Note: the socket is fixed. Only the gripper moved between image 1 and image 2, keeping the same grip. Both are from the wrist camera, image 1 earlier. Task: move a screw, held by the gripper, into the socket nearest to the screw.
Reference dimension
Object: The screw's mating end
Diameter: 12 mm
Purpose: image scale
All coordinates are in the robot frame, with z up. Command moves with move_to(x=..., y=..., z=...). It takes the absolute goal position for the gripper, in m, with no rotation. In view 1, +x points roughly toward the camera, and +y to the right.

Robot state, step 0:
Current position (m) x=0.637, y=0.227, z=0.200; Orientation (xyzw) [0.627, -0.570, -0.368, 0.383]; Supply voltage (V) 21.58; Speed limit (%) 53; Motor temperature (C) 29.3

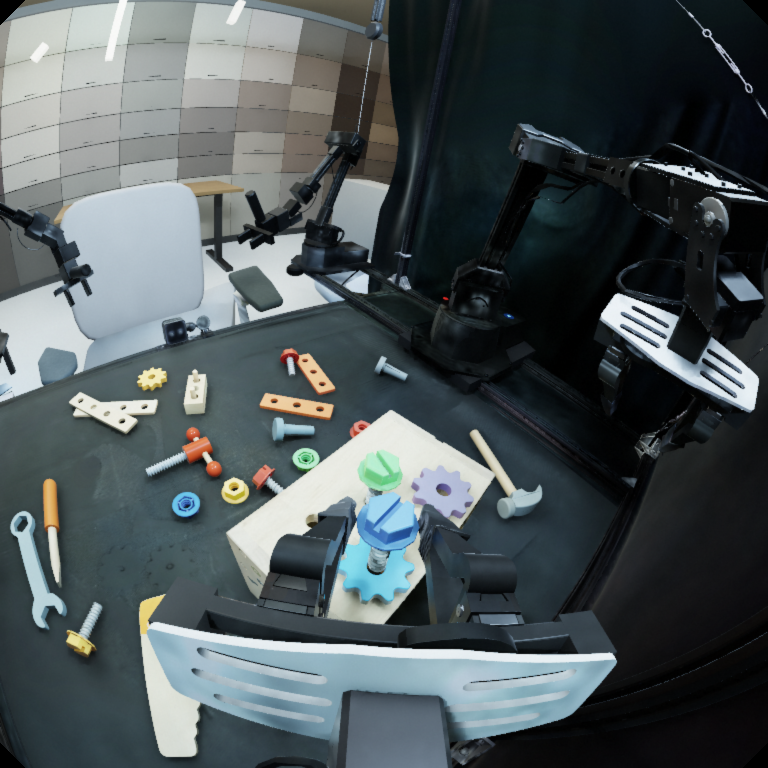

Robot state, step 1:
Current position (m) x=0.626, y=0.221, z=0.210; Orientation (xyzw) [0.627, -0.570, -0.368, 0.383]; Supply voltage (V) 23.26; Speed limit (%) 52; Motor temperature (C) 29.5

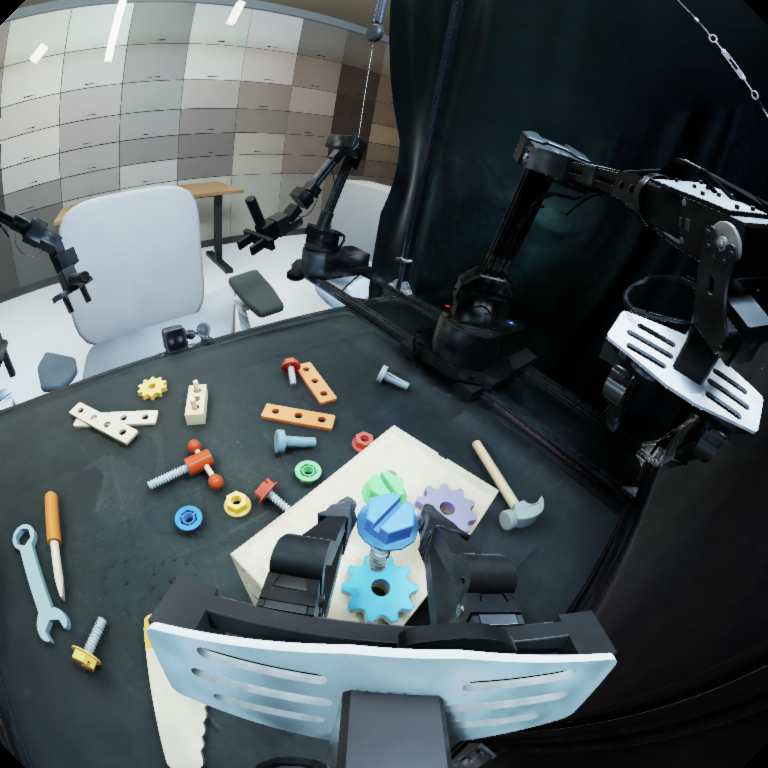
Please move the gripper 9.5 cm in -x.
move_to(x=0.531, y=0.221, z=0.210)

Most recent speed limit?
52%
